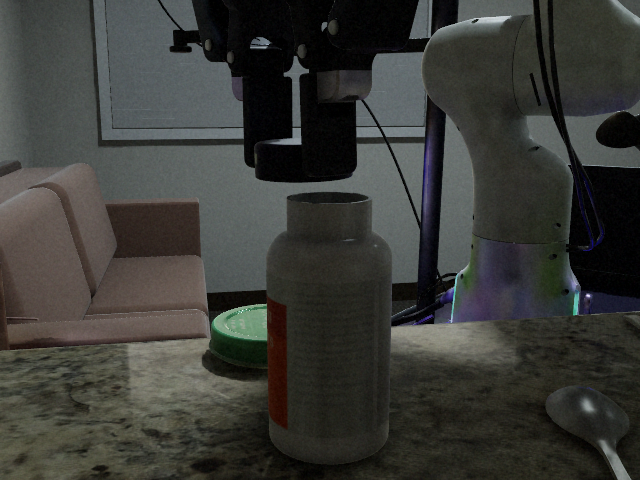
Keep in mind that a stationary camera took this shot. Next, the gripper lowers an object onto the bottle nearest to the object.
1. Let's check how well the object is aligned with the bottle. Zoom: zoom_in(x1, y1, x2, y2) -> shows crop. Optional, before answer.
zoom_in(210, 60, 420, 270)
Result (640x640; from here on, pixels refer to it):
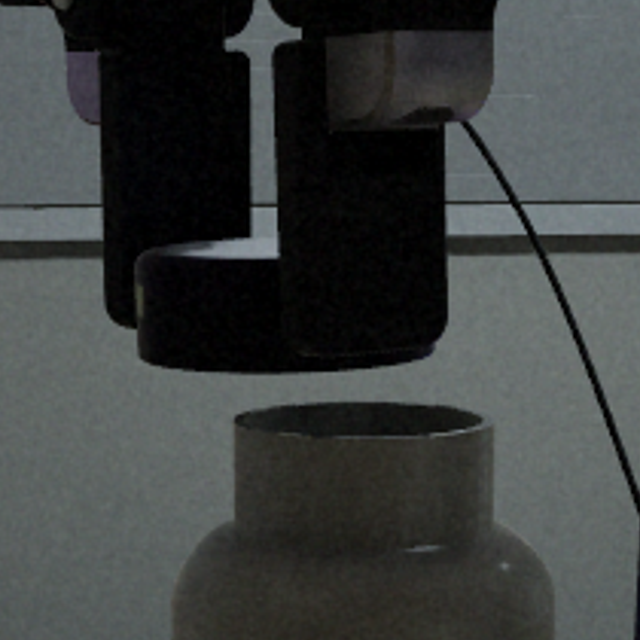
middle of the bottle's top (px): [364, 419]
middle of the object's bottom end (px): [286, 354]
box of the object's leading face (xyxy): [137, 337, 434, 374]
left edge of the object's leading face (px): [138, 357]
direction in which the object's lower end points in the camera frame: [0.02, 0.98, 0.21]
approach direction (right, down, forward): [0.00, 0.98, 0.20]
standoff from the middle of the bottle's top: 7 mm
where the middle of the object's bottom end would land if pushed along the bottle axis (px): [287, 406]
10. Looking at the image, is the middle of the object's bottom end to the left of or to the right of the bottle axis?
left
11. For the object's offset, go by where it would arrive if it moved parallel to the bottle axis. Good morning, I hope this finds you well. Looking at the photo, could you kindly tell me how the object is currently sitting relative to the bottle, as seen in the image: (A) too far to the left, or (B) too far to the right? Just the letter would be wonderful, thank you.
A
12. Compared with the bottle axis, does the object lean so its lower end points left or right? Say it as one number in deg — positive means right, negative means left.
1
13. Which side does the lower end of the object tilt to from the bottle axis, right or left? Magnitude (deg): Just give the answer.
right, 1°
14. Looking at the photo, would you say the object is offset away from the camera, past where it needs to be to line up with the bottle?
Yes
